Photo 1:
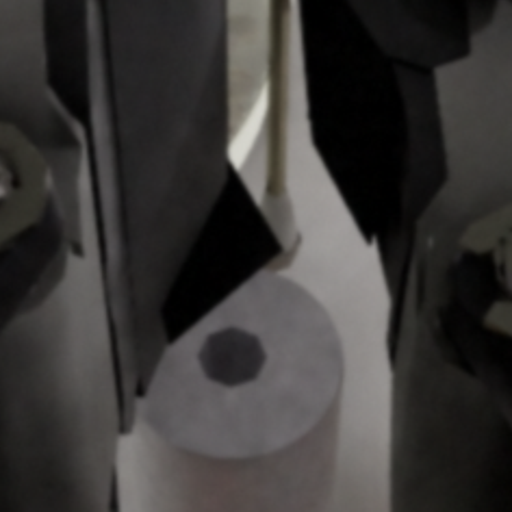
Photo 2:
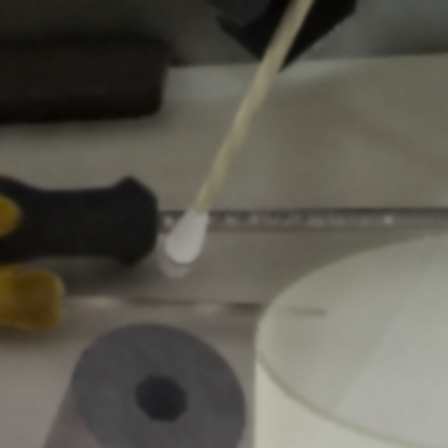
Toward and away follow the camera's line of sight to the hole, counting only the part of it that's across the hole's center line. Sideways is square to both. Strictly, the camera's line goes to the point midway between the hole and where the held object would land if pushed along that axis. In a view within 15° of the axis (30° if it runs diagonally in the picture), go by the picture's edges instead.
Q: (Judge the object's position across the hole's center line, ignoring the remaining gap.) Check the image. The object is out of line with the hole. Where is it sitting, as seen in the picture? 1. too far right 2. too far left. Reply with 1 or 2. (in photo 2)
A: 2
